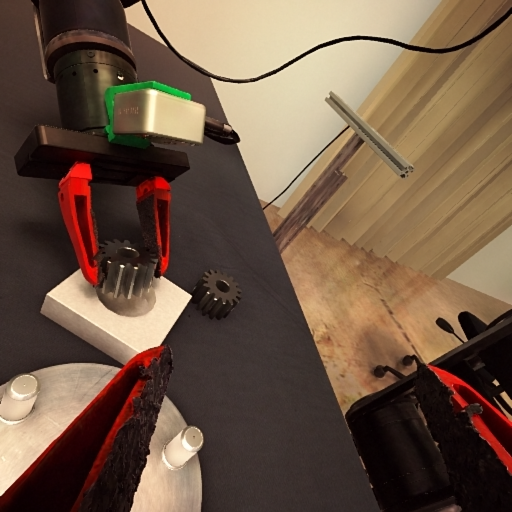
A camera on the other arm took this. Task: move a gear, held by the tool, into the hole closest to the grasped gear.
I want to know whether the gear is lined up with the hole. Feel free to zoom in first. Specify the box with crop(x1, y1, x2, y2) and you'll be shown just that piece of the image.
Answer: crop(20, 210, 170, 360)
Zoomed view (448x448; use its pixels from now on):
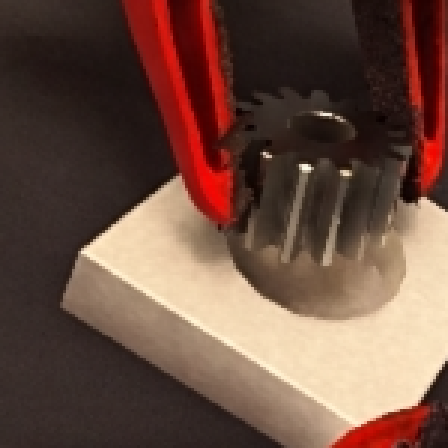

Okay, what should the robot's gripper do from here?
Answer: Tilt the gear's upper end 13 degrees right and 14 degrees to the near side, pivoting on its leading end. Shift the gear 7.3 mm right. Then slide it straight in.

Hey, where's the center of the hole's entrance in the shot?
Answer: (320, 246)

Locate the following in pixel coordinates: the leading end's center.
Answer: (302, 217)

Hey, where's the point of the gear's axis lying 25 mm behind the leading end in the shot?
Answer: (322, 128)

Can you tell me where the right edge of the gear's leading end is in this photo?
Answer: (388, 238)

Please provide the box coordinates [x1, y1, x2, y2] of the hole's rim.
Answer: [227, 179, 406, 321]

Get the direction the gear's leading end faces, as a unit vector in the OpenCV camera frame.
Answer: [-0.33, 0.87, 0.36]

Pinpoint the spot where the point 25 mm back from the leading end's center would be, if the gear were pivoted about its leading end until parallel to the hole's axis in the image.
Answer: (337, 149)

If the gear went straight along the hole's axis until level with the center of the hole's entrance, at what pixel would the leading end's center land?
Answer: (292, 235)

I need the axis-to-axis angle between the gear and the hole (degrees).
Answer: 19 degrees
